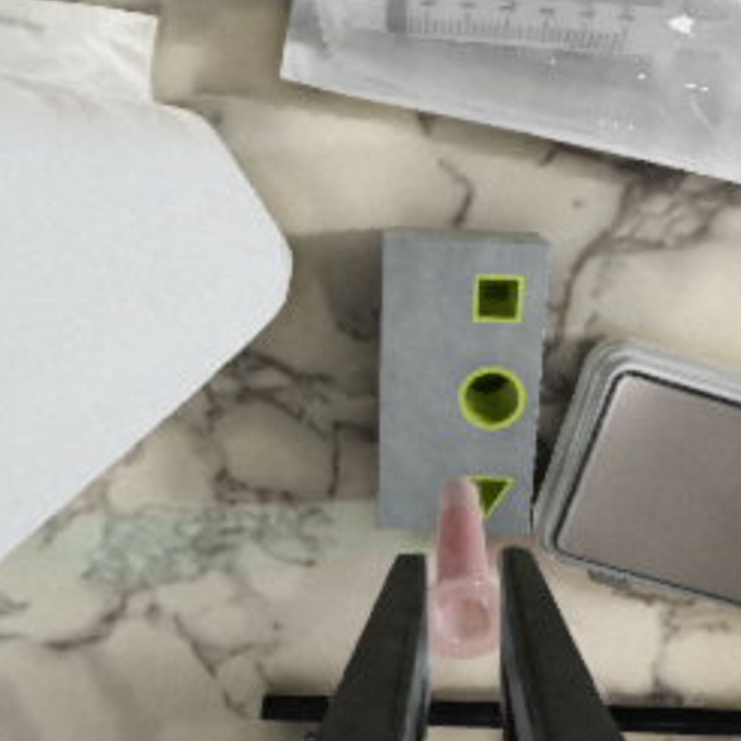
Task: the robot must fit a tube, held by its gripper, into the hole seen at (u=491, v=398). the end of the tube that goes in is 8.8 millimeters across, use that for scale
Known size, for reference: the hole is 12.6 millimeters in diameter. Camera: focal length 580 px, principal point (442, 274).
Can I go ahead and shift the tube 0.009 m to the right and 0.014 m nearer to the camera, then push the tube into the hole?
Not yet. Tilt the tube's back end 4.0° nearer to the camera, pivoting on its leading end. Then make that move, and push it straight in.

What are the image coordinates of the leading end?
(458, 492)

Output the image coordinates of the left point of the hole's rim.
(464, 401)

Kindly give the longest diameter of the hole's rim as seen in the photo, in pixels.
55 px

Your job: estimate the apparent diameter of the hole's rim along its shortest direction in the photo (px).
51 px

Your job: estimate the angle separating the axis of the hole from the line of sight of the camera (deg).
23.2°

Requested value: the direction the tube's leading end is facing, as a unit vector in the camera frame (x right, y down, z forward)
[0.00, -0.25, 0.97]

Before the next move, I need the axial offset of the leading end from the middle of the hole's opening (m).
0.015 m

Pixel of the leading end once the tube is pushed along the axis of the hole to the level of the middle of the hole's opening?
(457, 456)

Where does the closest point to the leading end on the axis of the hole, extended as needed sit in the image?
(497, 428)
